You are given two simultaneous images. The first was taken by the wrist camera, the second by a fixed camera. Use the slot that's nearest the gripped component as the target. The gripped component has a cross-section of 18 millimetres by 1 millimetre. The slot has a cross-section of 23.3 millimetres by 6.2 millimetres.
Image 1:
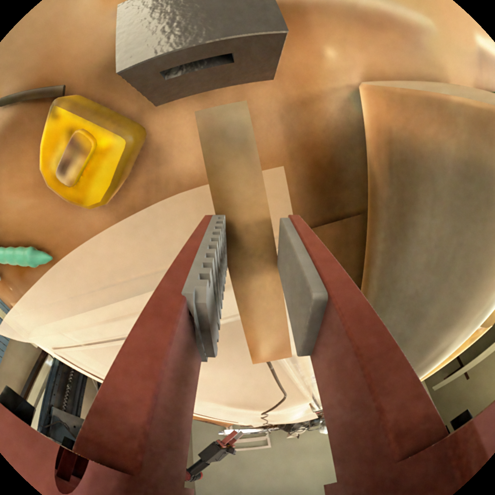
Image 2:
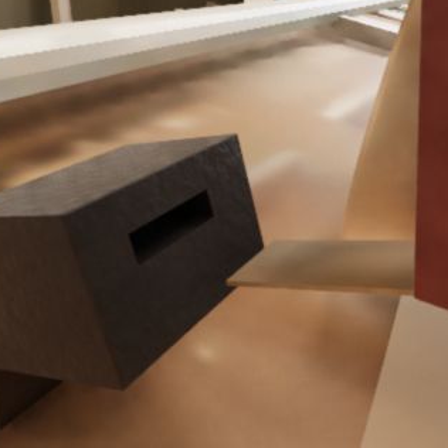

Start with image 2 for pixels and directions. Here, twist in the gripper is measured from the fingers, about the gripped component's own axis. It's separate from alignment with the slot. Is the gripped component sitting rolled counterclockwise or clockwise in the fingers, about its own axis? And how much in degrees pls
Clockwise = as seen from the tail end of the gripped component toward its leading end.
0.6° clockwise
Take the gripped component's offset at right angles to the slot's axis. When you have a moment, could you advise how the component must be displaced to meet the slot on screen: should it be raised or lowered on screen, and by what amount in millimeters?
Raised, 7.1 mm
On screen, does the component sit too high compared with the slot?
No
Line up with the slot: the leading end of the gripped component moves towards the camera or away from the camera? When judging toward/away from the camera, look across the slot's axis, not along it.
towards
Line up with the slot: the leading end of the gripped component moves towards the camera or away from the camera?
towards
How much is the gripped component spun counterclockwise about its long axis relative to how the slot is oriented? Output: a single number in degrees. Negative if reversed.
-0.2
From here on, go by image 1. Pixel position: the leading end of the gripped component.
[220, 105]
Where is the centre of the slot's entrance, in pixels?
[197, 65]
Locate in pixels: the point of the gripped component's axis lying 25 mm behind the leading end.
[234, 174]
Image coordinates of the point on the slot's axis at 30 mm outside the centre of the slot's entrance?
[214, 149]
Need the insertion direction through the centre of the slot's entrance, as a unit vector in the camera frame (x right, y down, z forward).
[-0.20, -0.95, -0.25]
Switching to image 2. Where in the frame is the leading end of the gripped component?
[252, 261]
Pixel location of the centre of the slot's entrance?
[175, 224]
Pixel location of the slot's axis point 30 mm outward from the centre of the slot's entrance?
[311, 222]
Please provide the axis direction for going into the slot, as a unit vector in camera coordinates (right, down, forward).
[-0.89, 0.04, 0.45]
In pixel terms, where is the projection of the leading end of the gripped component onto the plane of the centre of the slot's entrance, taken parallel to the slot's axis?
[200, 259]
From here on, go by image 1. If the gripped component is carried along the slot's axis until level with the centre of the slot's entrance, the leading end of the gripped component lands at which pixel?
[214, 76]
